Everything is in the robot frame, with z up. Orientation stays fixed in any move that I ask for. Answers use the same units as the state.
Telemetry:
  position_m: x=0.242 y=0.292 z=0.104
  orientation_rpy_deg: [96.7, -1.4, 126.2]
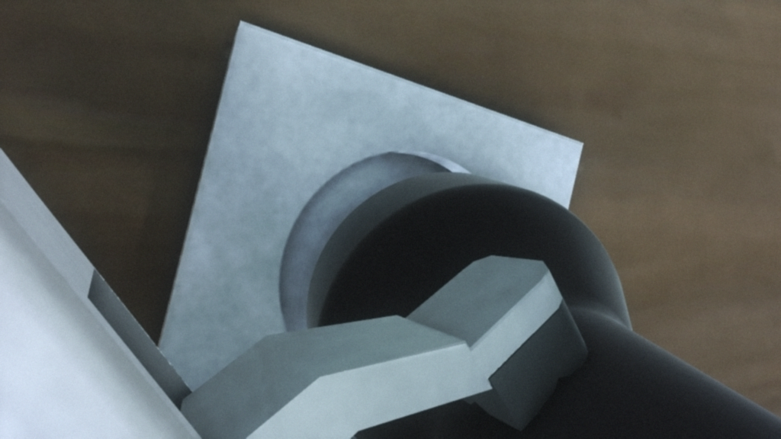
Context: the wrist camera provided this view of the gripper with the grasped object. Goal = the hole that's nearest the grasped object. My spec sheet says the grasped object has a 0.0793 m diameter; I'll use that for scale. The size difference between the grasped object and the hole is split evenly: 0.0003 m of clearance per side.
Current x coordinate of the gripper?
0.242
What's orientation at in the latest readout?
[96.7, -1.4, 126.2]
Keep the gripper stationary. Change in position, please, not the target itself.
x=0.000 y=0.000 z=0.000
